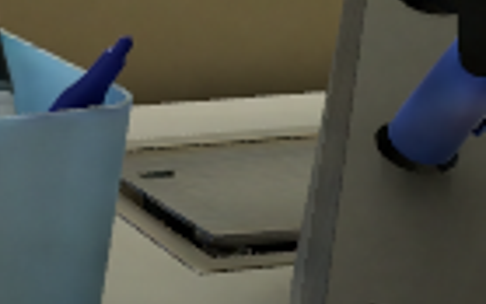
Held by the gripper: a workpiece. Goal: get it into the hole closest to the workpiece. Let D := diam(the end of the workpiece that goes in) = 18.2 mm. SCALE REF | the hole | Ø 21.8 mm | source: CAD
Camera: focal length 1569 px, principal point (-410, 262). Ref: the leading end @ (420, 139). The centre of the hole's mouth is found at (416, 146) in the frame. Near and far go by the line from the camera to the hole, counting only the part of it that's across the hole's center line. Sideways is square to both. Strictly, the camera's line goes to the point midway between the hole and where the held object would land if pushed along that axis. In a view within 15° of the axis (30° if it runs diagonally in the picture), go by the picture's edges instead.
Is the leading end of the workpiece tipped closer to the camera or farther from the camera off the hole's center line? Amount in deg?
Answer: 5° farther

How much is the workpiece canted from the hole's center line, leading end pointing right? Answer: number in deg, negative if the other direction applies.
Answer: -9

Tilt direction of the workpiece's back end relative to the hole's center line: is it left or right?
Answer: right

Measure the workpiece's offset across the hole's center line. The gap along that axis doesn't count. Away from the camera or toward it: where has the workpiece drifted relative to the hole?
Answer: Toward it
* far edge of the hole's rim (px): (428, 123)
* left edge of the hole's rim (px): (376, 131)
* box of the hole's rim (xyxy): [375, 119, 458, 174]
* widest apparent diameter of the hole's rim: 87 px
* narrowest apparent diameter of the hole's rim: 51 px
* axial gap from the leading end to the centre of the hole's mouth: 6.5 mm
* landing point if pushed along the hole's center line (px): (412, 156)
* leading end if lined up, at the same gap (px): (425, 129)
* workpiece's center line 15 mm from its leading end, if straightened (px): (441, 98)
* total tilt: 10°
